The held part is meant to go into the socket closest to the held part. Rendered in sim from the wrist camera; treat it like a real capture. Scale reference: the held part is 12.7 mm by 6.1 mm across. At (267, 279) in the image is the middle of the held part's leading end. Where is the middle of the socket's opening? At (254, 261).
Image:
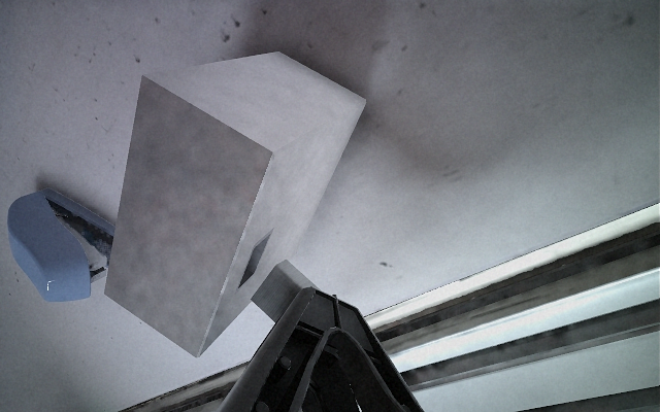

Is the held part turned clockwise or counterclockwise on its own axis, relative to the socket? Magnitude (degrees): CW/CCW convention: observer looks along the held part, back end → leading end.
Clockwise, 15°
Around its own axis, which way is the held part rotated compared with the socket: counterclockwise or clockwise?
Clockwise
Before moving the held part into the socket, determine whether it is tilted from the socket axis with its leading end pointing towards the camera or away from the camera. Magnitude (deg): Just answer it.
Away, 1°
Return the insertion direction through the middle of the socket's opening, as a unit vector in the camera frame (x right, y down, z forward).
[-0.85, -0.51, 0.15]
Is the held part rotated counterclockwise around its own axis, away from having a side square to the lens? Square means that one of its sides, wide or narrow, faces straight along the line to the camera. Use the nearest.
Yes
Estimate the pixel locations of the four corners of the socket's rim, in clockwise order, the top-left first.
(254, 248), (270, 233), (254, 273), (237, 289)
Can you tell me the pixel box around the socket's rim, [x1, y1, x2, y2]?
[237, 233, 270, 289]
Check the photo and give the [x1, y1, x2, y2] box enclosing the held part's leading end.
[249, 259, 286, 300]
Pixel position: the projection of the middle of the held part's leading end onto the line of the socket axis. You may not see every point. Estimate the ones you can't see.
(272, 273)
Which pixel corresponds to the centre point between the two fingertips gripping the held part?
(316, 323)
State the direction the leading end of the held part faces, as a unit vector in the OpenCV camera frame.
[-0.75, -0.64, 0.19]
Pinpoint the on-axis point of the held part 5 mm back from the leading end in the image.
(281, 292)
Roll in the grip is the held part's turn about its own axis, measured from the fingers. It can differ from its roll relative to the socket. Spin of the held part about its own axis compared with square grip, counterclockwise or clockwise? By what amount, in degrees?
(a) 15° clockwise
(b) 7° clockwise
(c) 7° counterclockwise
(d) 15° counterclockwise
b
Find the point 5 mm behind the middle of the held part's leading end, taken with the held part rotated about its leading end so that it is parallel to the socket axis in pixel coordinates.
(284, 289)
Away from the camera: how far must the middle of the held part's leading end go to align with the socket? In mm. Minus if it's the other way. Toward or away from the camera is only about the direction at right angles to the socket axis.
0.2
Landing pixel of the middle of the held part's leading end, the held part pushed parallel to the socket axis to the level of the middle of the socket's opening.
(249, 267)
